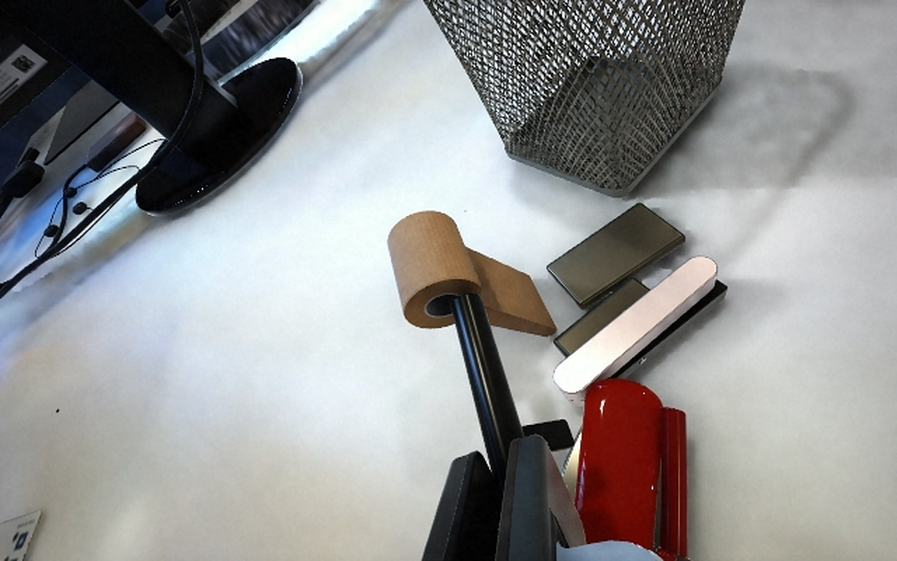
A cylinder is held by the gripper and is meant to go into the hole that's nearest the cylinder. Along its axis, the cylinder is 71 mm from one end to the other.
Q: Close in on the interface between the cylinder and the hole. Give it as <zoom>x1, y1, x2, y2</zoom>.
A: <zoom>310, 250, 520, 460</zoom>
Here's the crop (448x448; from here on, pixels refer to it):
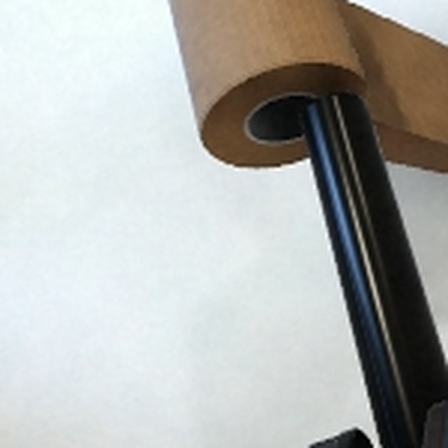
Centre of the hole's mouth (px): [287, 119]
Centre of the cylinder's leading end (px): [332, 109]
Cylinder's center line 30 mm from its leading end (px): [397, 343]
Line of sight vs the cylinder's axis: 60°
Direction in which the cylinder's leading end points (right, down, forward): [-0.21, -0.81, 0.55]
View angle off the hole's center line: 56°
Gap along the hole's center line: 3 mm
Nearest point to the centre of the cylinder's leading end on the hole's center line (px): [292, 137]
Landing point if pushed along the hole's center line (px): [326, 90]
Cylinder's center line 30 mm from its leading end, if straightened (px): [414, 332]

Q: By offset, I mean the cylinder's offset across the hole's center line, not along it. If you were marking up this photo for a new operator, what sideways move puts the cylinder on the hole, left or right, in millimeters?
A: Left, 6 mm

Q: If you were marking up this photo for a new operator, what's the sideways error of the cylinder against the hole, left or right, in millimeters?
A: Right, 6 mm

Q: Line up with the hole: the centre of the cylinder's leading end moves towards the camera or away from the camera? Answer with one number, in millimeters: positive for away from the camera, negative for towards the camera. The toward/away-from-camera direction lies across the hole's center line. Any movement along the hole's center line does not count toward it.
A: 3

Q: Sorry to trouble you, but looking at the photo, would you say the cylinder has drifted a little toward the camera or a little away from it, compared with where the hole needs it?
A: toward

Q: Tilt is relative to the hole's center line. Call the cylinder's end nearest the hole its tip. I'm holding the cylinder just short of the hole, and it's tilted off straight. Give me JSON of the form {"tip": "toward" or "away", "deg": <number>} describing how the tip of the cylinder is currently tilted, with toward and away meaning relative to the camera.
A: {"tip": "toward", "deg": 4}

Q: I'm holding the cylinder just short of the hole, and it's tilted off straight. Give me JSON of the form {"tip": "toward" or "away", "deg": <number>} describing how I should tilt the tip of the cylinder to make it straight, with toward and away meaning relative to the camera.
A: {"tip": "away", "deg": 4}

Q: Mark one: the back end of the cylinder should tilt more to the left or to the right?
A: right

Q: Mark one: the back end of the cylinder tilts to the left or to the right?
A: left
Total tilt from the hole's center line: 5°
